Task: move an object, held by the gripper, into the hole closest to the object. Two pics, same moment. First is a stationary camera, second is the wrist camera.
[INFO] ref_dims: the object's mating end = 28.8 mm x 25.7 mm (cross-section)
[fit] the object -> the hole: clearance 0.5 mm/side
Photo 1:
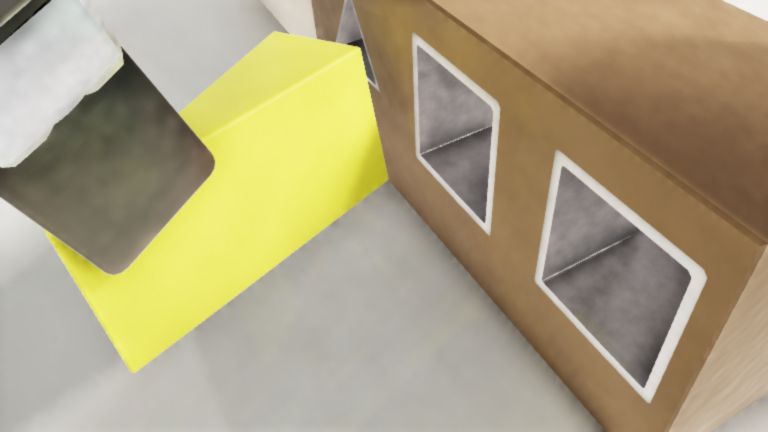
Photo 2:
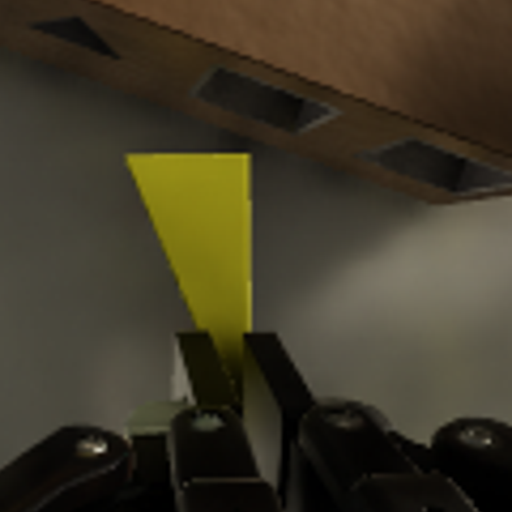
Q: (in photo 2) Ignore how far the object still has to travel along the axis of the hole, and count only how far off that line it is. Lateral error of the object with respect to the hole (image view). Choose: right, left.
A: Left
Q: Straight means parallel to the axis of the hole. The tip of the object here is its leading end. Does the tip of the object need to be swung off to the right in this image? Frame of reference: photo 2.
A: Yes.
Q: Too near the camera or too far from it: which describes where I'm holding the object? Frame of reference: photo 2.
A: Too near the camera.
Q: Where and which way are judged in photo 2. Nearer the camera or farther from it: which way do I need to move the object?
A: Farther from it.
